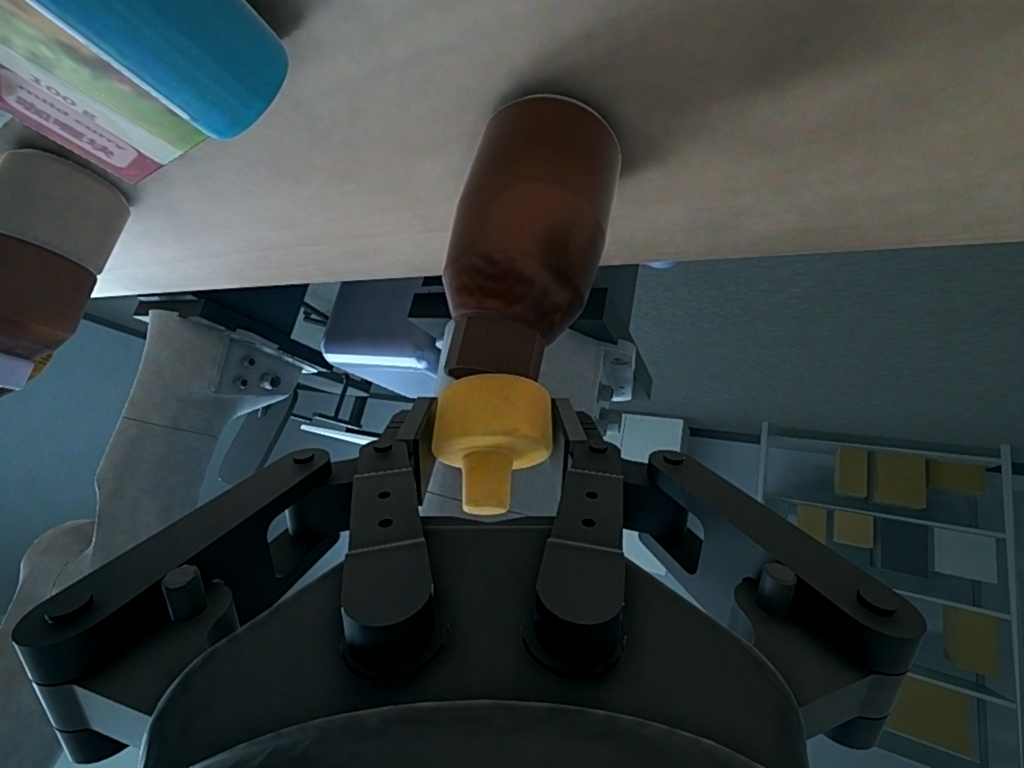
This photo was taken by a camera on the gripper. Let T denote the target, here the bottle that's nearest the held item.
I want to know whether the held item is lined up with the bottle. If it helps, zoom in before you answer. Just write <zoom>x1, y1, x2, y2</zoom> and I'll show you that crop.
<zoom>380, 300, 600, 520</zoom>
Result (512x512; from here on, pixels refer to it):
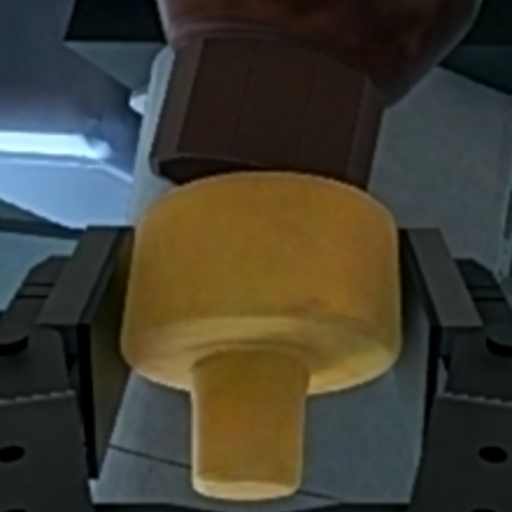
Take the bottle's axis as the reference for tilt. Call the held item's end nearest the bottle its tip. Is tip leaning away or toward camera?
away
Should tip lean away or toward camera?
toward
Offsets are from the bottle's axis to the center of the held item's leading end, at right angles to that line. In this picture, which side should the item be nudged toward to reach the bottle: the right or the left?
It should be nudged toward the left.
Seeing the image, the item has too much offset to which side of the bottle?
The right
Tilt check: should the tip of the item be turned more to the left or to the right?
right
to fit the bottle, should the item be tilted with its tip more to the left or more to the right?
right
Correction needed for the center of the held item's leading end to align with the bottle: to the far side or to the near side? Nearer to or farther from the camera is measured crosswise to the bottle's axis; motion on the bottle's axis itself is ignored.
Far side
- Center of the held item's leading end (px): [267, 229]
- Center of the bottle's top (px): [254, 190]
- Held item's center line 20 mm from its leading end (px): [266, 352]
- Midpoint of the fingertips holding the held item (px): [263, 297]
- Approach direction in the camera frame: [0.21, -0.95, 0.23]
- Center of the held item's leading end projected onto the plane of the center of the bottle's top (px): [275, 191]
